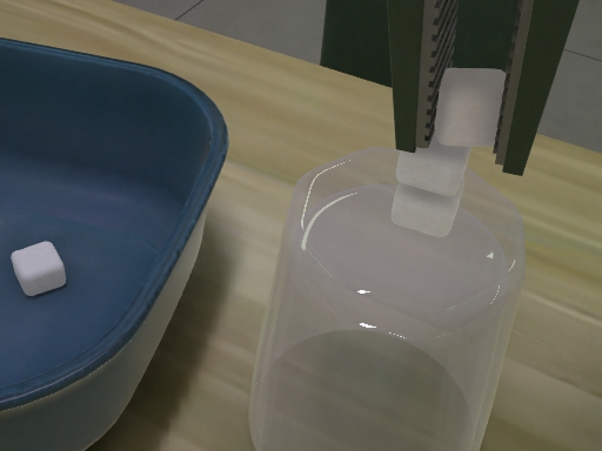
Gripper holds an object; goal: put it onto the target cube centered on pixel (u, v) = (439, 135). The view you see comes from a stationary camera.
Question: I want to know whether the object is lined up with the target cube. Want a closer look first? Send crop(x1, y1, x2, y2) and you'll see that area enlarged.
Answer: crop(350, 10, 580, 240)
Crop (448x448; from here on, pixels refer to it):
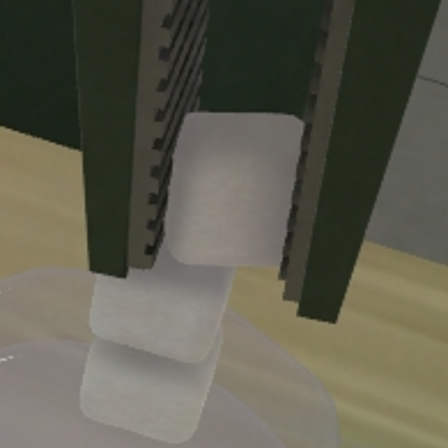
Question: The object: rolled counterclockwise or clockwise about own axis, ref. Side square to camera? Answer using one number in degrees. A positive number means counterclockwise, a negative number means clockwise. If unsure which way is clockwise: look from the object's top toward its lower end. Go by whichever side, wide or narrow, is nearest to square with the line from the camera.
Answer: 13
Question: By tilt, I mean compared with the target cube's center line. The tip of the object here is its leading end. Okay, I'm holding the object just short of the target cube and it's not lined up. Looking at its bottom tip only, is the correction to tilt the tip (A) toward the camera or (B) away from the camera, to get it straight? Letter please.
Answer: B
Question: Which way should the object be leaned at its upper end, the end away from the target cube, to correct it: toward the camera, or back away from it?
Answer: Toward the camera
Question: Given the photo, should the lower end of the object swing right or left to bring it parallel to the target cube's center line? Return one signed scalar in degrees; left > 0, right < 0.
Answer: 4
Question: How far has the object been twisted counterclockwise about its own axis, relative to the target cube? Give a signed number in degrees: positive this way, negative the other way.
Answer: 19
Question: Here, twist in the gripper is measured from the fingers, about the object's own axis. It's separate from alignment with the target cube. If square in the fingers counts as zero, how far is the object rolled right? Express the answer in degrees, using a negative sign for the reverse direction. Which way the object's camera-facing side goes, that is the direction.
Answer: 19
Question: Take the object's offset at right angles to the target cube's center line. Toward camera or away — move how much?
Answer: 1 mm away from the camera.
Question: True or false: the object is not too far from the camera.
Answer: True
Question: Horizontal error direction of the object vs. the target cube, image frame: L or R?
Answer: R
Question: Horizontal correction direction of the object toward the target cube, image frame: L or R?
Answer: L
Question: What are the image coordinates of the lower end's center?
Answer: [226, 247]
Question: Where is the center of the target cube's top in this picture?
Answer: [173, 244]
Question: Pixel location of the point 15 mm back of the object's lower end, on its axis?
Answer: [244, 139]
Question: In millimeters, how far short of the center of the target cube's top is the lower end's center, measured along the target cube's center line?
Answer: 2 mm
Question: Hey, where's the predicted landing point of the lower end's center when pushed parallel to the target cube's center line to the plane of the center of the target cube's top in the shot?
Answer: [223, 259]
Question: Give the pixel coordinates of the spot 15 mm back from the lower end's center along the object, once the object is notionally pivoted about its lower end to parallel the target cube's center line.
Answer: [253, 145]
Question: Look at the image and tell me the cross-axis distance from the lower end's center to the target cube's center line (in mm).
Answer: 6 mm
